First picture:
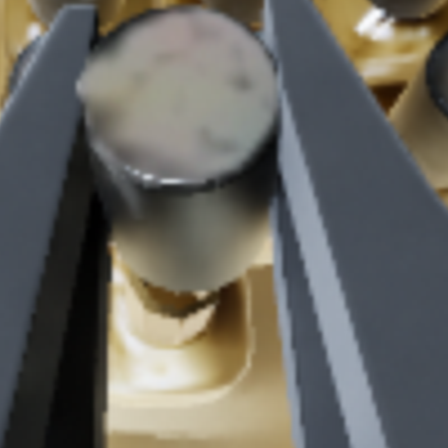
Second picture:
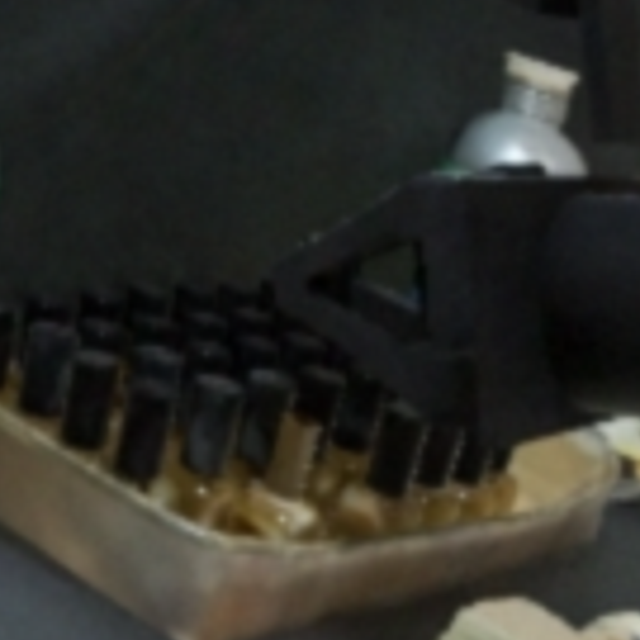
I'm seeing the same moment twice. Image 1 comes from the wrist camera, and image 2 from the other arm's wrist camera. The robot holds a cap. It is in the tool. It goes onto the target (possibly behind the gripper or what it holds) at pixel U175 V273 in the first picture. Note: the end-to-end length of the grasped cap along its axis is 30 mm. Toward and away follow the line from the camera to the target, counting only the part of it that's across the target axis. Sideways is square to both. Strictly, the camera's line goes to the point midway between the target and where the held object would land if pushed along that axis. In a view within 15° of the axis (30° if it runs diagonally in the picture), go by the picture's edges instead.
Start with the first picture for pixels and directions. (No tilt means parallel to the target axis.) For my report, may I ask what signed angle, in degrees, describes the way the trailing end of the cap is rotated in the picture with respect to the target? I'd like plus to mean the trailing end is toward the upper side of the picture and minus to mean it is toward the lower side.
+5.2°
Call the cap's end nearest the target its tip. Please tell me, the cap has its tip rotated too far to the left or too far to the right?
Too far to the right.
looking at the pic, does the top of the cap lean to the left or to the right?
left
